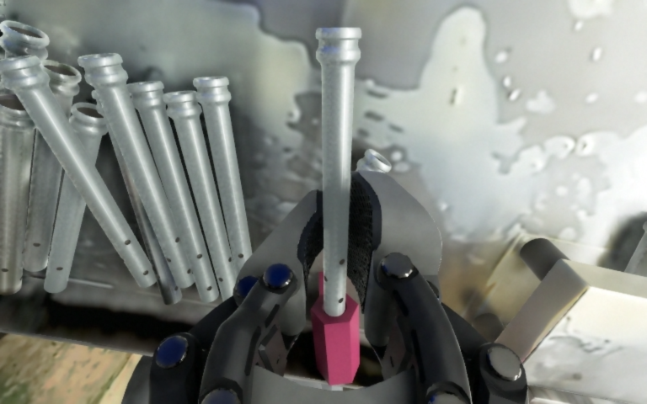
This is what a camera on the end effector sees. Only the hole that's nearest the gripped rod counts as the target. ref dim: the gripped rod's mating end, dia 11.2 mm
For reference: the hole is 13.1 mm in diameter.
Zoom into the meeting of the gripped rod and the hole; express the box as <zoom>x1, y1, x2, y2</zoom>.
<zoom>300, 230, 420, 350</zoom>
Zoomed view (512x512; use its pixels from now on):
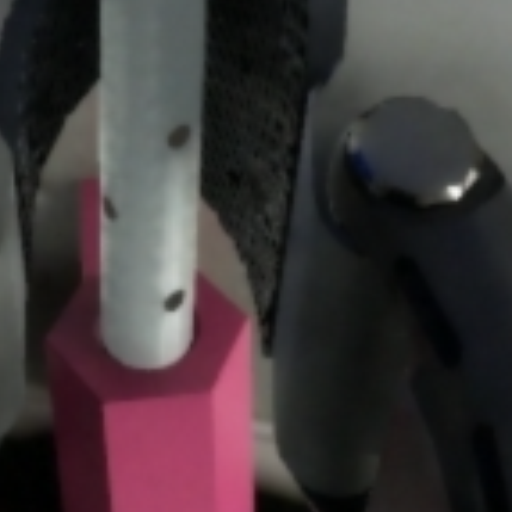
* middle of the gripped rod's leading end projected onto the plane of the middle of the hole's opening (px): (147, 339)
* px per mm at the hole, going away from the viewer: 6.1
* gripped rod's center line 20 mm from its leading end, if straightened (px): (138, 208)
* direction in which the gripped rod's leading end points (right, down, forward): [0.01, 0.87, 0.49]
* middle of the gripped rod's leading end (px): (146, 334)
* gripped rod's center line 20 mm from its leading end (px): (148, 212)
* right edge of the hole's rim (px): (199, 323)

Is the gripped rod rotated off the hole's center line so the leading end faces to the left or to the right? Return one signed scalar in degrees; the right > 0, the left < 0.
-3.2

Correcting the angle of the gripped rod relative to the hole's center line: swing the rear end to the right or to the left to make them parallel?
left

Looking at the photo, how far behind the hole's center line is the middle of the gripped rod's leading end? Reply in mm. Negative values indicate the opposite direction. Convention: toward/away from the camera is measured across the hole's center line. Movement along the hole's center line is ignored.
-1.9

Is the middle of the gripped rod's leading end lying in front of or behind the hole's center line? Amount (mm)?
1.9 mm in front

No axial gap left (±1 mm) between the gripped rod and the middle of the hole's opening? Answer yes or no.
yes
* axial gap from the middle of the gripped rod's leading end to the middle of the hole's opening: 0.7 mm
